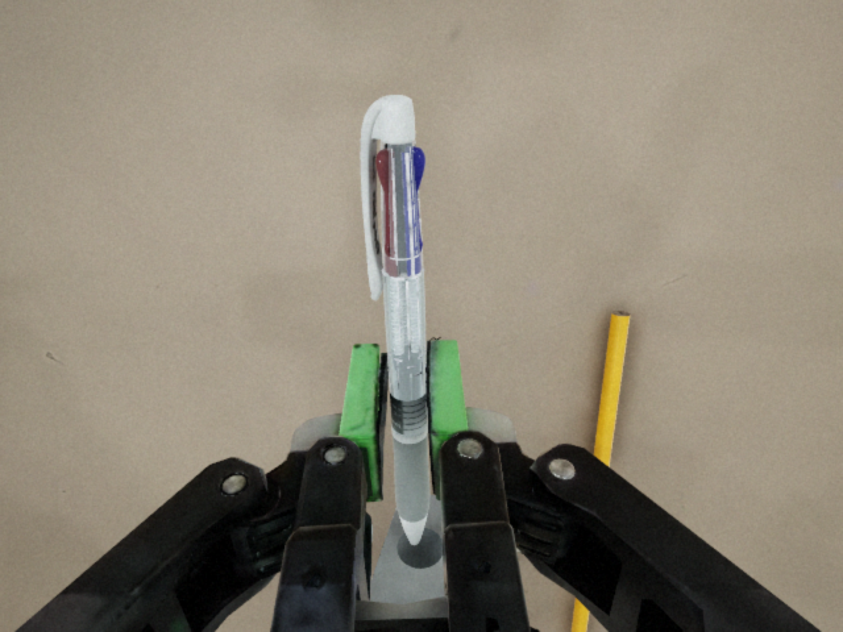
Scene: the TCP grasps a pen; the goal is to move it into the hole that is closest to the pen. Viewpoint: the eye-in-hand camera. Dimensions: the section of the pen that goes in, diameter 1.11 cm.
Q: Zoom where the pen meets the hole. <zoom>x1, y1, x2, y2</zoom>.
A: <zoom>340, 450, 500, 610</zoom>
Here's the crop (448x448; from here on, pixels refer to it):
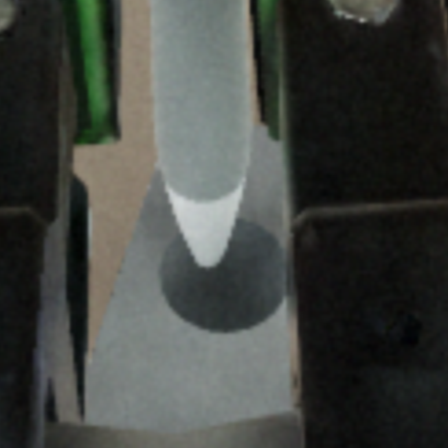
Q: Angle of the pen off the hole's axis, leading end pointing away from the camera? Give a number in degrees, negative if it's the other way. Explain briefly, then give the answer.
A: If it were straight, the pen would be seen about 37° from end-on
It's seen about 37° from end-on
Its tail end leans 37 - 37 = 0°
=> 0
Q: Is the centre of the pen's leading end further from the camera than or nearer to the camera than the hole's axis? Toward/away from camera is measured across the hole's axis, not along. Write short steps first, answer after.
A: Leading end at (208, 256), hole at (224, 272)
Gap along the axis ≈ 1.0 mm
Pushed straight in, it lands at (208, 261)
Its miss has a component of 11.7 px further from the camera
Scale that way ≈ 7.2 px/mm
Offset = 11.7 / 7.2 = 1.6 mm
=> Further
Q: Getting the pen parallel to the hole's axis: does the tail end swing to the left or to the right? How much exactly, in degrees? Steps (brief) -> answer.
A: Leading end at (208, 256)
30 mm back along its center line: (201, 82)
If it were straight, that would be at (205, 83)
The difference has a component of 4.2 px to the left
At about 8.92 px/mm, that's 4.2 / 8.92 = 0.5 mm
Its tail end leans asin(0.5 / 30) = 1° that way, so its leading end points to the right
=> 1 deg right
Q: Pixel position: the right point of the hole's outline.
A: (290, 271)
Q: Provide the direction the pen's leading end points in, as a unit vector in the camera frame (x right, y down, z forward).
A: [0.02, 0.85, 0.52]
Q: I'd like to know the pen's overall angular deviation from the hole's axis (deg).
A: 1
